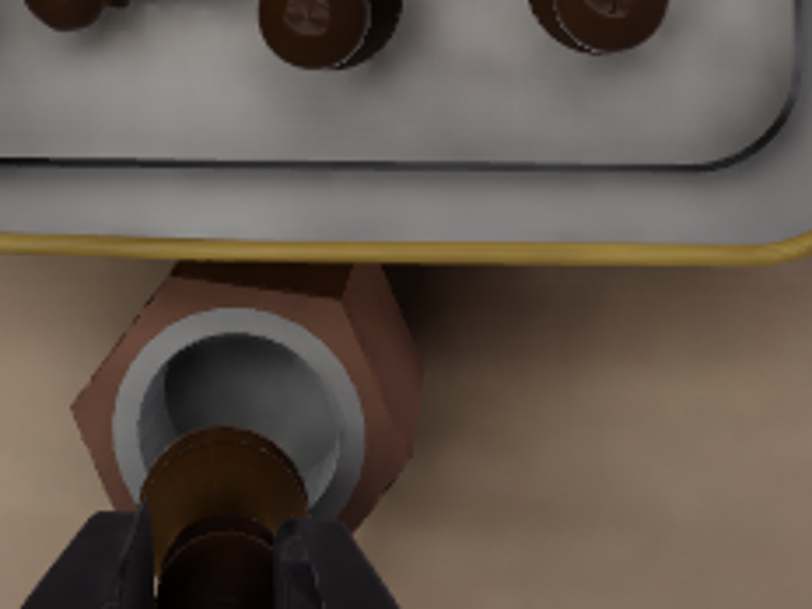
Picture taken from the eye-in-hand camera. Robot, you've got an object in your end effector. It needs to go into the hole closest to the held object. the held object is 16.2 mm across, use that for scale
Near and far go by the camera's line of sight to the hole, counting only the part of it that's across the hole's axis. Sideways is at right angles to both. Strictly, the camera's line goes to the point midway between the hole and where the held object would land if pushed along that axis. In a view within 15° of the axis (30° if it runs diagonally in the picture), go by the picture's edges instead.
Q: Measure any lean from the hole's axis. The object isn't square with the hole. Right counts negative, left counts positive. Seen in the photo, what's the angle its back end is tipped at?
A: -8.8°
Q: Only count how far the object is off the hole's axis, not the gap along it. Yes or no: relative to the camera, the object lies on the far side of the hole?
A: Yes
